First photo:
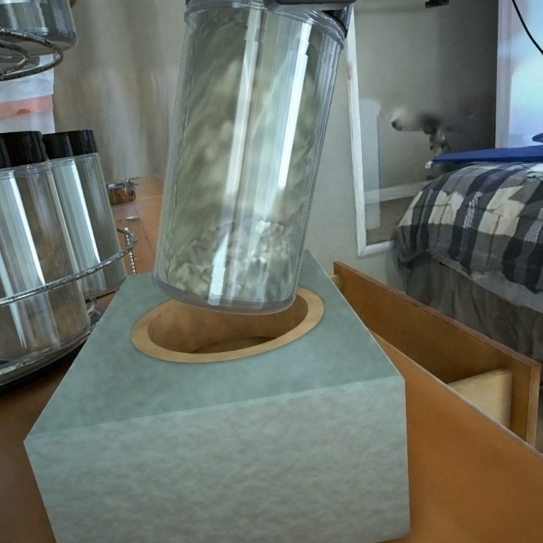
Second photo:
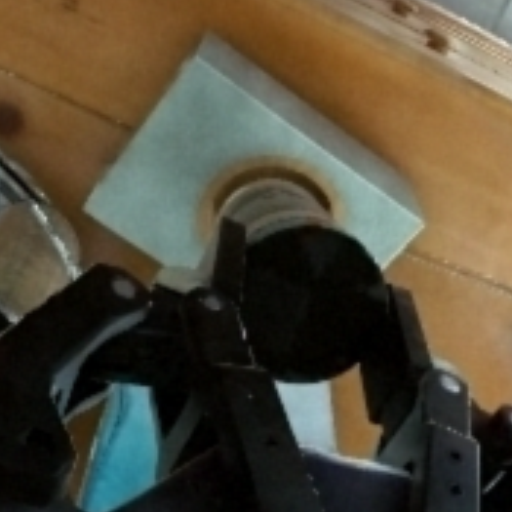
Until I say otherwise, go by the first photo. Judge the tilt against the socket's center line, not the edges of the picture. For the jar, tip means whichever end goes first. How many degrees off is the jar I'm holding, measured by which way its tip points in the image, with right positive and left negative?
-17°
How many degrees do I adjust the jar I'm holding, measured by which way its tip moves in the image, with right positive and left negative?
17°
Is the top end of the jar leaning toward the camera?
No
